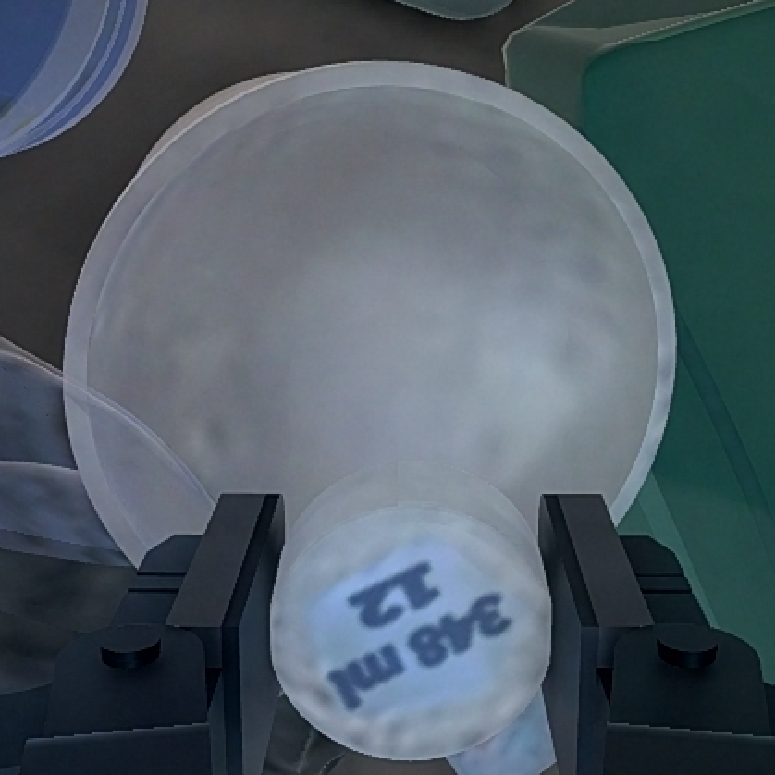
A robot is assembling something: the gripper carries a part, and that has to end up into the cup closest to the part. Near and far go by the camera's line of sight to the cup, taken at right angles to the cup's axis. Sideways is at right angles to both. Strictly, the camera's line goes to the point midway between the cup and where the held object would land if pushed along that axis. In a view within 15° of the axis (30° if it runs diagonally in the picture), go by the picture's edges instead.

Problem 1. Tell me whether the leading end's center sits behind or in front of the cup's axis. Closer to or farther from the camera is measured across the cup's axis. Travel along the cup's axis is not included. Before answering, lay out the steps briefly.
Leading end at (410, 582), cup at (385, 379)
Gap along the axis ≈ 13.5 mm
Pushed straight in, it lands at (389, 537)
Its miss has a component of 139.9 px away from the viewer
Scale that way ≈ 7.56 px/mm
Offset = 139.9 / 7.56 = 18.5 mm
So: behind
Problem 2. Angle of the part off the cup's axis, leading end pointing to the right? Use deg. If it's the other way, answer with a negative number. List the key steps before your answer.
Leading end at (410, 582)
10 mm back along its center line: (411, 624)
If it were straight, that would be at (429, 621)
The difference has a component of 17.2 px to the left
At about 9.3 px/mm, that's 17.2 / 9.3 = 1.8 mm
Its rear end leans asin(1.8 / 10) = 10° that way, so its leading end points to the right
So: 10
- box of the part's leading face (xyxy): [277, 458, 542, 700]
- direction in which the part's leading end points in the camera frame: [-0.03, -0.27, 0.96]
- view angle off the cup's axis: 19°
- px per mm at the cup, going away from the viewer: 7.8
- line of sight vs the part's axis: 26°
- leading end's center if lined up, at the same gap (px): (407, 412)
